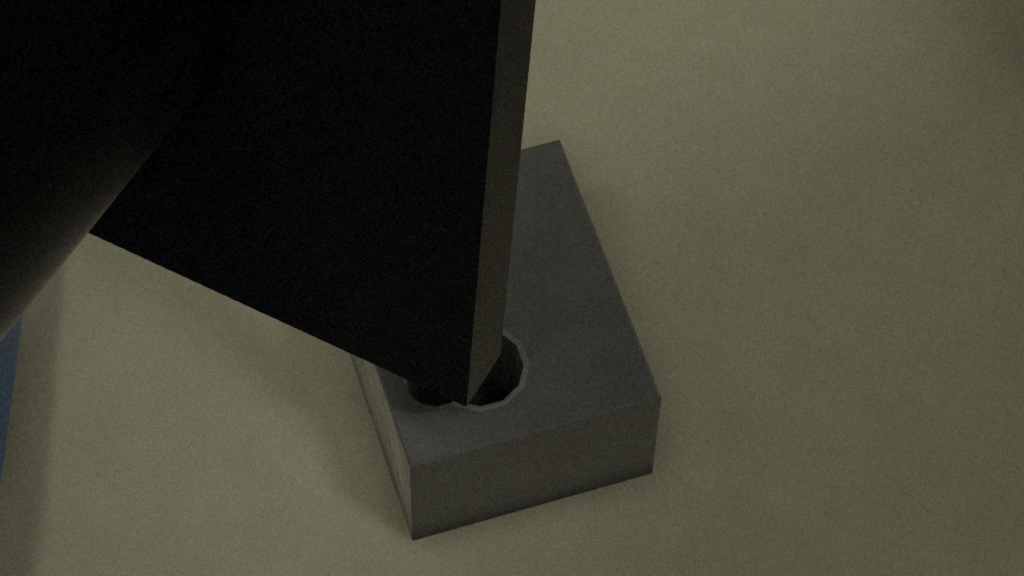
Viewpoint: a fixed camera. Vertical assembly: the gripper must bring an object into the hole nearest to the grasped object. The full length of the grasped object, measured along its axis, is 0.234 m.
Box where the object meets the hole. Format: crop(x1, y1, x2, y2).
crop(270, 280, 530, 540)
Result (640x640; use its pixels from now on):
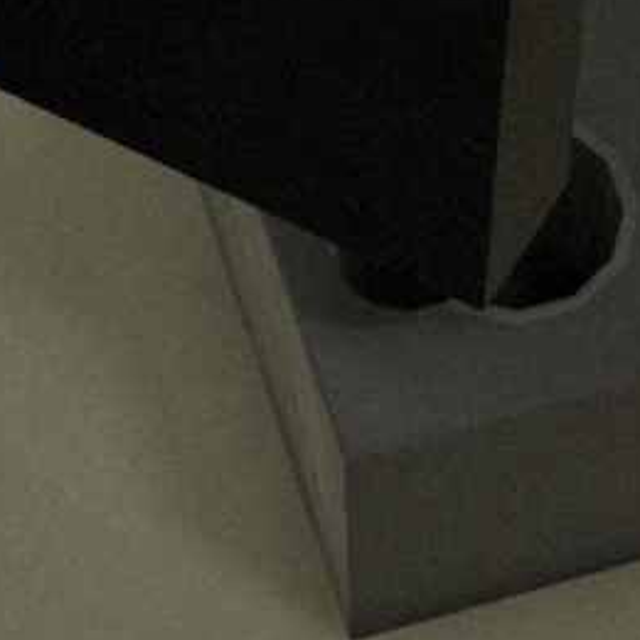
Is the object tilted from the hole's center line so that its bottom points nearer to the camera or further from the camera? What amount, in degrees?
4° nearer
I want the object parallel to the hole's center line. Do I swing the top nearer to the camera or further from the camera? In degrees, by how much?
4° nearer
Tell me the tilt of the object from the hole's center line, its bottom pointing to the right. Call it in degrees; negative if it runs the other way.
-1
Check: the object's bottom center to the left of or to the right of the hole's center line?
left
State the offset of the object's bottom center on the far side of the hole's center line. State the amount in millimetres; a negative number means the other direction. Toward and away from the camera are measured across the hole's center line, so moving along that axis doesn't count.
-5.6
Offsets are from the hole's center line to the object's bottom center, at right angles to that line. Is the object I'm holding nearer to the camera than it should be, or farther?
It's nearer than it should be.
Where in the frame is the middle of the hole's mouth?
(513,213)
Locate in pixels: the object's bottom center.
(405,248)
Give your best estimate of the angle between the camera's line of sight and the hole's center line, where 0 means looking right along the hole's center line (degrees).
29
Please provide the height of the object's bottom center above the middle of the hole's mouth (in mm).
5.9
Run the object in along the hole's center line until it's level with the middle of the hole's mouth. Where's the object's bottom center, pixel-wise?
(406,296)
